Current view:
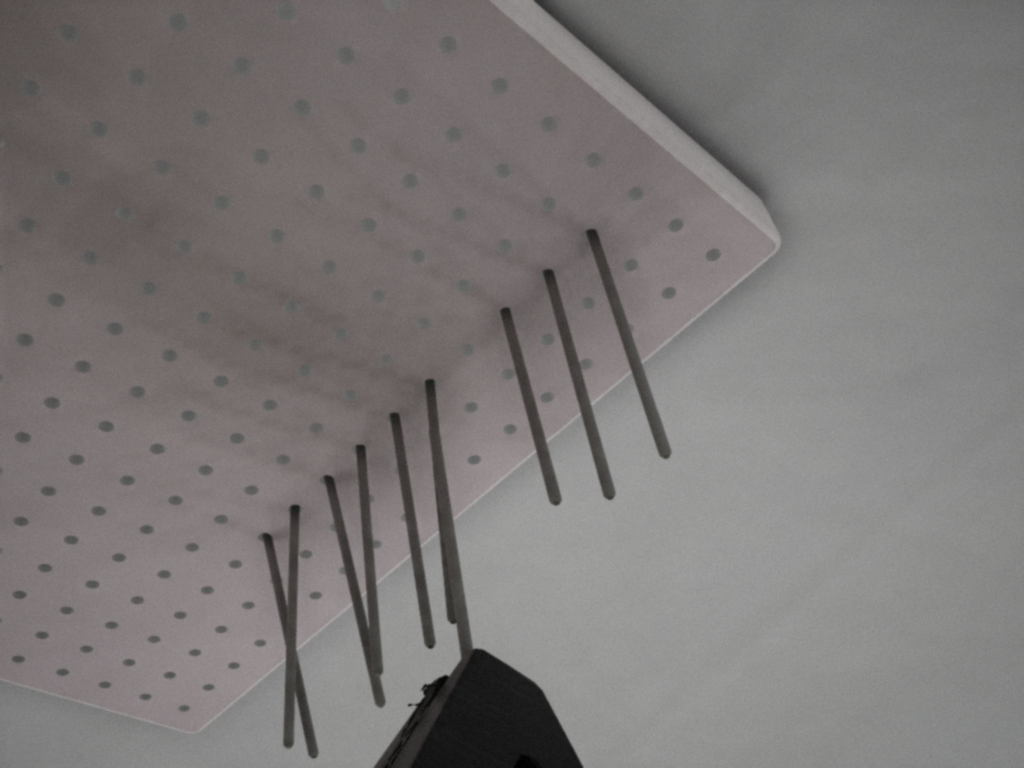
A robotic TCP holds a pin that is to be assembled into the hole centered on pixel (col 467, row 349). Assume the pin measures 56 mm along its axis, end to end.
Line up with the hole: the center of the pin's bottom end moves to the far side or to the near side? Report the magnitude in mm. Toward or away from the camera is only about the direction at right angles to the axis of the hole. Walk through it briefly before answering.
Leading end at [433, 428], hole at [467, 349]
Gap along the axis ≈ 18.5 mm
Pushed straight in, it lands at [422, 349]
Its miss has a component of 7.8 px to the near side
Scale that way ≈ 4.35 px/mm
Offset = 7.8 / 4.35 = 1.8 mm
Final answer: 1.8 mm to the far side
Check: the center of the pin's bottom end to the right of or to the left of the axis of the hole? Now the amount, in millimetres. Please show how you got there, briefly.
Leading end at [433, 428], hole at [467, 349]
Gap along the axis ≈ 18.5 mm
Pushed straight in, it lands at [422, 349]
Its miss has a component of 44.3 px left
Scale that way ≈ 5.94 px/mm
Offset = 44.3 / 5.94 = 7.5 mm
Final answer: 7.5 mm left
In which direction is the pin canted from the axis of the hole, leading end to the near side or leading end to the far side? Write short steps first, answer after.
If it were straight, the pin would be seen about 47° from end-on
It's seen about 43° from end-on
Its rear end leans 47 - 43 = 4° to the near side, so its leading end points to the far side
Final answer: Far side
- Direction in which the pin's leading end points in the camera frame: [-0.15, -0.65, 0.75]
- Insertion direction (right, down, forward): [-0.15, -0.69, 0.70]
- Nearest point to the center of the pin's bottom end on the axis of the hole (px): [481, 428]
